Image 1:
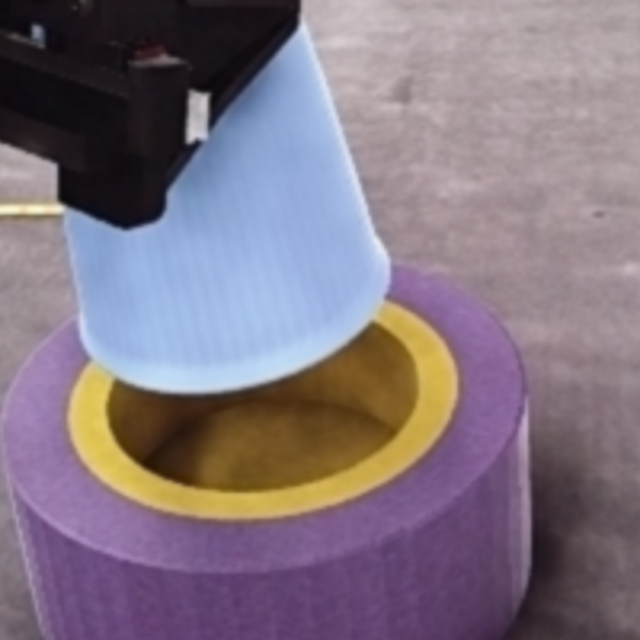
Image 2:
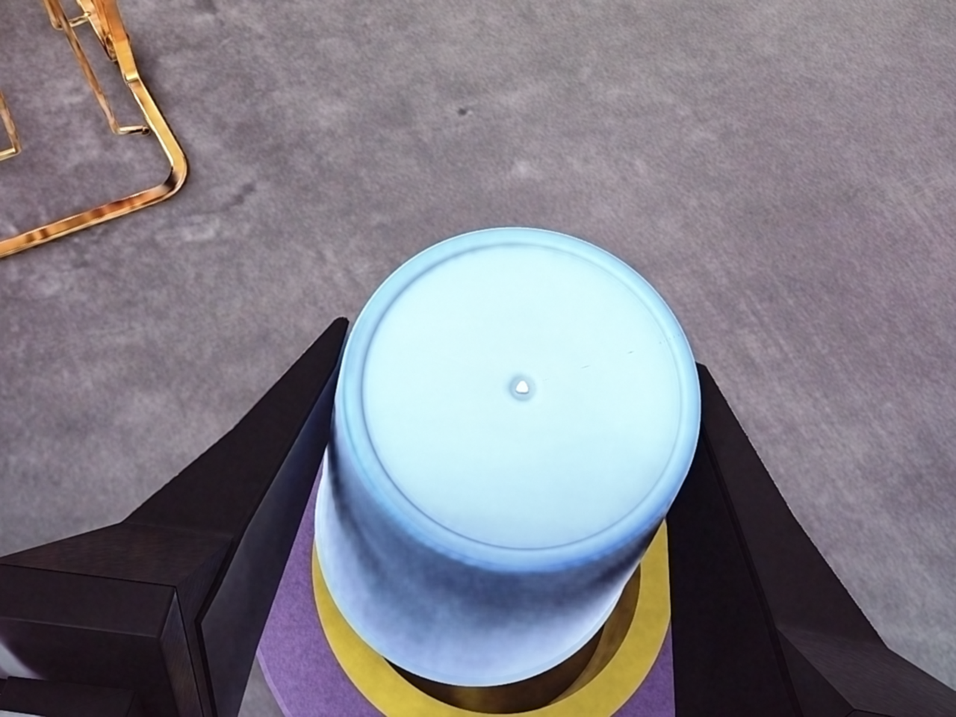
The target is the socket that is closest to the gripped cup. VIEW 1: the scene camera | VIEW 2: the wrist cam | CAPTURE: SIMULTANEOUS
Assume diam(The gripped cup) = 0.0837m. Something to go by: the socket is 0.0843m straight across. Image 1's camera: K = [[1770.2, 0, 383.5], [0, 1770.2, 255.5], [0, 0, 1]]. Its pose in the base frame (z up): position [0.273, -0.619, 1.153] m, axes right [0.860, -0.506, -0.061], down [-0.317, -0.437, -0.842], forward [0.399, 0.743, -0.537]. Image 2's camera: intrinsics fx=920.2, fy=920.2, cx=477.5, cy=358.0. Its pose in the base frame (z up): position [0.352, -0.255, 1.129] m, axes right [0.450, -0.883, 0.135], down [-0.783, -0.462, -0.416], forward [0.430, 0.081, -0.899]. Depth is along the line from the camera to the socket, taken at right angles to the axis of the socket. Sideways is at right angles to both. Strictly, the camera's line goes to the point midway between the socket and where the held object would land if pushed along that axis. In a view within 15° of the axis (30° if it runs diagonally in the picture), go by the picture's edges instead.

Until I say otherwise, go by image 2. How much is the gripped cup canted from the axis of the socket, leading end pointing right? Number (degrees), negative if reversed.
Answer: 1
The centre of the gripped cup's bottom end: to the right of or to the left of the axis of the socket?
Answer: left
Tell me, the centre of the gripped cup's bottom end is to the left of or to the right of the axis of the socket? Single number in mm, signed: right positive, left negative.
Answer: -10.4
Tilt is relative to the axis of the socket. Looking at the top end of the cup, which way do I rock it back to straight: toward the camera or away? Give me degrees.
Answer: Away from the camera, 6°
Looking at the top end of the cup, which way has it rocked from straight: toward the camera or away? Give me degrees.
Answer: Toward the camera, 6°
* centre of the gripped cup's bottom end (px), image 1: (235, 295)
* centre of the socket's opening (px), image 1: (263, 390)
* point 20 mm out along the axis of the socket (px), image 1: (255, 329)
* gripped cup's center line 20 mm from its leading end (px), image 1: (219, 233)
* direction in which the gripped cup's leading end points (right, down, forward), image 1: [0.16, 0.82, 0.55]
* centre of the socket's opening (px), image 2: (497, 556)
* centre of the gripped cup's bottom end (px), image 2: (476, 517)
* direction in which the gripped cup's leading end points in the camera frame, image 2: [-0.07, 0.35, 0.93]
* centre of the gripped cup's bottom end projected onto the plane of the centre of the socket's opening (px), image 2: (464, 540)
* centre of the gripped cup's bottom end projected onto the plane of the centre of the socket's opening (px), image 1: (244, 371)
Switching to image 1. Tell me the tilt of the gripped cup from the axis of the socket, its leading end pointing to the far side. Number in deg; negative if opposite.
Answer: 1
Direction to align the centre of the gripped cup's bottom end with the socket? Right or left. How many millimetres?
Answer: 4.3 mm right
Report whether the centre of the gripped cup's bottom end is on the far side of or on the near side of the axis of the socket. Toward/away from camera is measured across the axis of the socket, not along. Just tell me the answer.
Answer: far side
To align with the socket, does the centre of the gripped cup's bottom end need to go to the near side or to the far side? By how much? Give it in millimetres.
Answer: 9.5 mm to the near side
